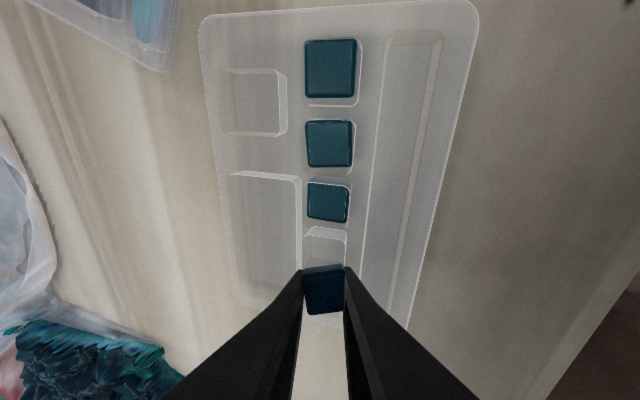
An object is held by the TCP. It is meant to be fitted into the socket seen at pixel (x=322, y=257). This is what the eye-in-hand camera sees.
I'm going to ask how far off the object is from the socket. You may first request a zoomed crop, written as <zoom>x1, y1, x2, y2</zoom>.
<zoom>270, 190, 420, 340</zoom>
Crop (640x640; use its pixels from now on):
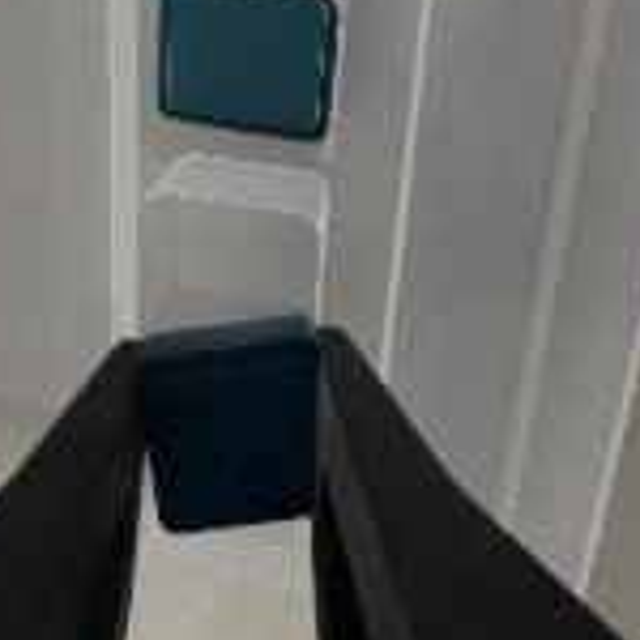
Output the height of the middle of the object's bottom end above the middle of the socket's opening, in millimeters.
7 mm
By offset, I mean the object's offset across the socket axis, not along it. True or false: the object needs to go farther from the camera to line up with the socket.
False
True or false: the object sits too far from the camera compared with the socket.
True
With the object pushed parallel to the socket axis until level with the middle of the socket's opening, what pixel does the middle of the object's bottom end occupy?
(252, 357)
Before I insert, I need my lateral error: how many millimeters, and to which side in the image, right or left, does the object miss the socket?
6 mm, right
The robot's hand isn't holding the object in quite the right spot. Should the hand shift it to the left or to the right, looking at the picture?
It should shift it to the left.
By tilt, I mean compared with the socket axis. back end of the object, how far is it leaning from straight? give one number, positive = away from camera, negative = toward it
-17°
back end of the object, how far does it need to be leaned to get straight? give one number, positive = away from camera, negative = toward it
+17°
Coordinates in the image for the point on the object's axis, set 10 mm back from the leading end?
(240, 446)
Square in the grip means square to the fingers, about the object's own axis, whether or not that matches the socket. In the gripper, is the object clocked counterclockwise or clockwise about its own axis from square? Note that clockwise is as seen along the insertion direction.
counterclockwise
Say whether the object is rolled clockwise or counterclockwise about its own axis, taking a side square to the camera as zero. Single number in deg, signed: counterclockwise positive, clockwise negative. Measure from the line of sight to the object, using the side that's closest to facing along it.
+7
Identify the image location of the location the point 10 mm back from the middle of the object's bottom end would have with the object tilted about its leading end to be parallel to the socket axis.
(217, 463)
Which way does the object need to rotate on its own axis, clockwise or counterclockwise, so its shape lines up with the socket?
clockwise
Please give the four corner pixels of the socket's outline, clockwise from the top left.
(138, 189), (325, 219), (310, 382), (137, 347)
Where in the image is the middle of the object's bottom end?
(238, 398)
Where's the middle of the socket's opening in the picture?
(225, 287)
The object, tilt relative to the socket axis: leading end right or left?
left
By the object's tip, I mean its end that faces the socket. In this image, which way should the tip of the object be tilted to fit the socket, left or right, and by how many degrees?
Right, 9 degrees
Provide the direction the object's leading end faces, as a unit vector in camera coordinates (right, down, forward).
[0.01, -0.14, 0.99]
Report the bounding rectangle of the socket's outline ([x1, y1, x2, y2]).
[137, 189, 325, 382]
